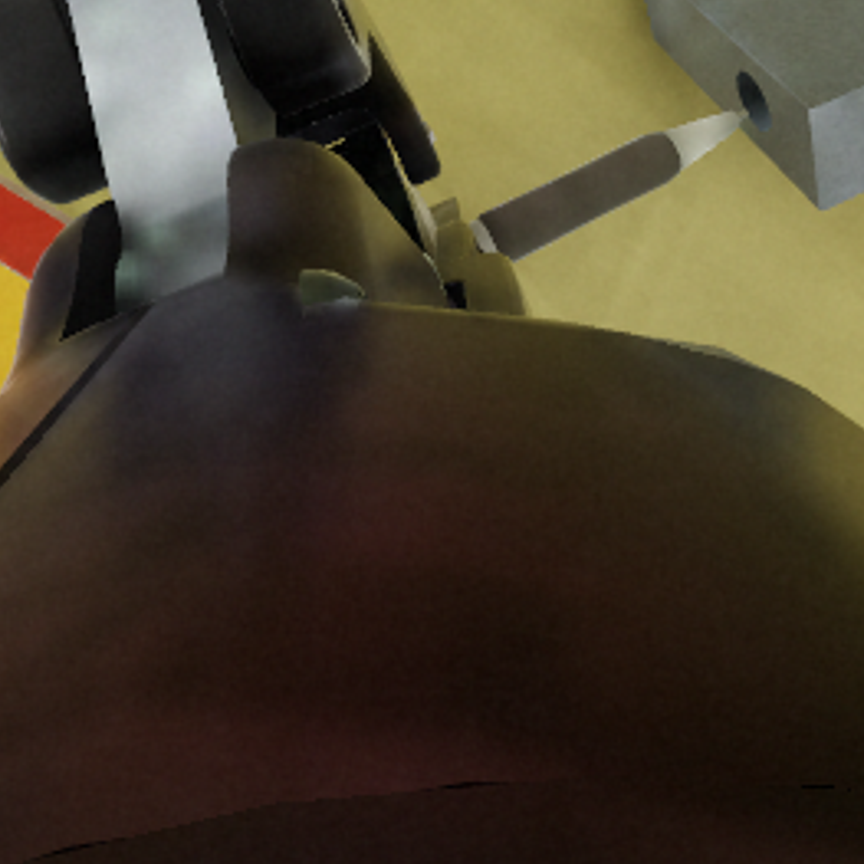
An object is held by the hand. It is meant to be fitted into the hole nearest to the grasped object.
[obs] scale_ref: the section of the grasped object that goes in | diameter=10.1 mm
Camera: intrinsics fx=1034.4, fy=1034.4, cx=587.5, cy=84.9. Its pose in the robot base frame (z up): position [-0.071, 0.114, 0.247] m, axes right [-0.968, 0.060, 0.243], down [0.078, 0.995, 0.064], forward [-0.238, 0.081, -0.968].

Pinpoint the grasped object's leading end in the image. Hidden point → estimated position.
(747, 112)
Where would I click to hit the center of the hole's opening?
(753, 101)
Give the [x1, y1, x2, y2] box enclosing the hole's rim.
[736, 71, 771, 132]
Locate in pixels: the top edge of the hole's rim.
(739, 71)
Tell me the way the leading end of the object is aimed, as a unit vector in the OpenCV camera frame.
[0.85, -0.39, 0.35]
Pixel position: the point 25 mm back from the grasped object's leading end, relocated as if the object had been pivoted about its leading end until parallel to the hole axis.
(632, 163)
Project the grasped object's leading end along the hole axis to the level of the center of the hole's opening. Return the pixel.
(768, 103)
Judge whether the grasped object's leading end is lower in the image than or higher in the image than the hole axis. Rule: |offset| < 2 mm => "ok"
ok
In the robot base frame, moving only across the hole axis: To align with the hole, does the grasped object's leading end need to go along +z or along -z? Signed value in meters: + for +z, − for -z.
-0.0073
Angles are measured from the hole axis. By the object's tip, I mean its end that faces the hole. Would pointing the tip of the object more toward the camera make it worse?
No
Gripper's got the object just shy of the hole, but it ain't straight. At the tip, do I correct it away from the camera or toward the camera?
Toward
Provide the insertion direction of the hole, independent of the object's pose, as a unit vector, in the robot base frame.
[-0.95, -0.31, 0.00]
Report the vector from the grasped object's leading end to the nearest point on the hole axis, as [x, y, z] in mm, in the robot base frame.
[-0.1, 0.2, -7.3]
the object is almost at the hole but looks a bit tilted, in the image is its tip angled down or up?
its tip is angled up.
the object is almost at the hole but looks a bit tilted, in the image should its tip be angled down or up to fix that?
its tip should be angled down.
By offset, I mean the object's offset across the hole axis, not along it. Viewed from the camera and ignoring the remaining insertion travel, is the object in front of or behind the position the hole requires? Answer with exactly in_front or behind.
in_front
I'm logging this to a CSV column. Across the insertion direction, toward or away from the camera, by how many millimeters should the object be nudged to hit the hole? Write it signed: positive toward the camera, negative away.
-7.1
